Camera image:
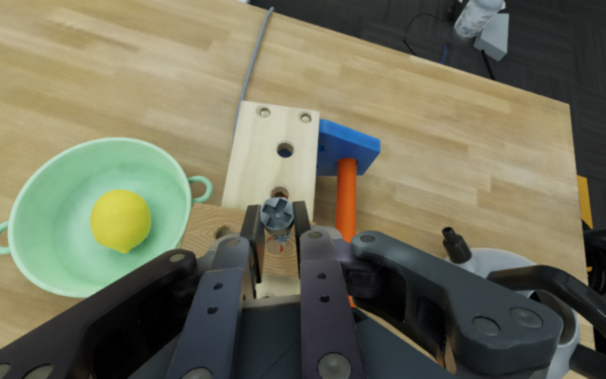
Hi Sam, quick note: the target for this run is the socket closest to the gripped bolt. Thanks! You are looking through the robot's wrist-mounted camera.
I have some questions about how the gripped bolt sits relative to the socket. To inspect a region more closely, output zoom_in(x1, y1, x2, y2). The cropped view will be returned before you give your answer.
zoom_in(230, 210, 330, 310)
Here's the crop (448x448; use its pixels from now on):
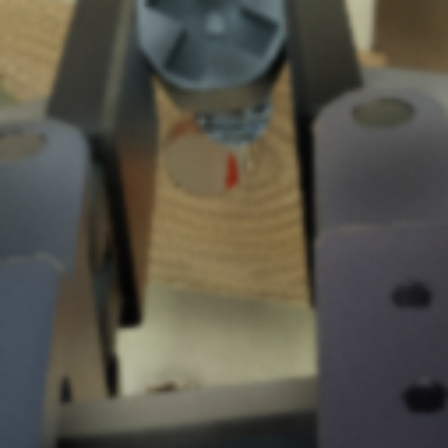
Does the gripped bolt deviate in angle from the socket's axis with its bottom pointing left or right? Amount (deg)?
Right, 6°
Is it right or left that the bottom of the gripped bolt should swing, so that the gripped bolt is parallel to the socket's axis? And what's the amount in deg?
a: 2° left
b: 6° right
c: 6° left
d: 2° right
c
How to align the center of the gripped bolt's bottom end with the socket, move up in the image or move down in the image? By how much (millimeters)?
Down, 2.6 mm
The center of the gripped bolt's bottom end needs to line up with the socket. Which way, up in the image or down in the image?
Down
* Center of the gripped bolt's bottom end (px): [236, 120]
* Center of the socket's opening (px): [207, 151]
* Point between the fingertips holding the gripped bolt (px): [218, 50]
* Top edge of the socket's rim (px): [208, 109]
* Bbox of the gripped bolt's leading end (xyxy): [207, 92, 264, 148]
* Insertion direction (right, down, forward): [-0.12, 0.37, 0.92]
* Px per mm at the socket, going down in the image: 6.4
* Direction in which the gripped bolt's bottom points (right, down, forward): [-0.01, 0.38, 0.93]
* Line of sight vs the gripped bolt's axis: 13°
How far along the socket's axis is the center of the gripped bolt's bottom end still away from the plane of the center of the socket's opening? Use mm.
Hard to tell when looking along the axis: probably 0 to 15 mm. A look from the side would settle it.
